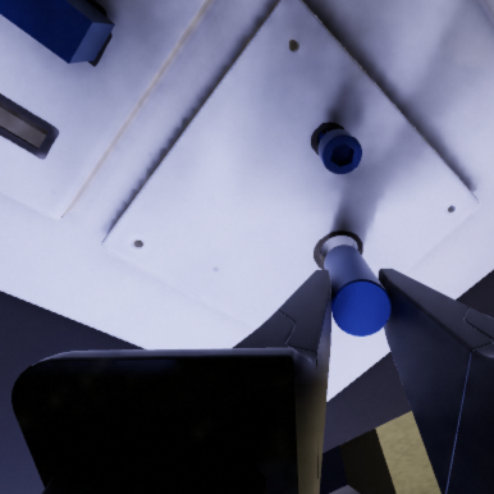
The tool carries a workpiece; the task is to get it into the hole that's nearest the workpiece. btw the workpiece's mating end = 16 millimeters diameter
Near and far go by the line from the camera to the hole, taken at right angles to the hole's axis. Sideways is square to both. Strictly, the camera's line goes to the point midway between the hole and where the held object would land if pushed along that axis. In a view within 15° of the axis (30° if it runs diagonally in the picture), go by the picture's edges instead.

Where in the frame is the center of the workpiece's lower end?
(343, 263)

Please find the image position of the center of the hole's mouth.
(339, 252)

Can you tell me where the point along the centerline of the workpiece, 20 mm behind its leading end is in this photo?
(348, 277)

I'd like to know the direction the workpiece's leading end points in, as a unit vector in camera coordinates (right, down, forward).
[0.01, -0.14, 0.99]

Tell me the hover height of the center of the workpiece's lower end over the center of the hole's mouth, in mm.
8.0 mm

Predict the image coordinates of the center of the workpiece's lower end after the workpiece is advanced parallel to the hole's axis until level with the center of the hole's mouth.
(339, 252)

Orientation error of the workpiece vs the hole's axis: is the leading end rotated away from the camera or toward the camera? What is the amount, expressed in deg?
Away, 23.9 degrees
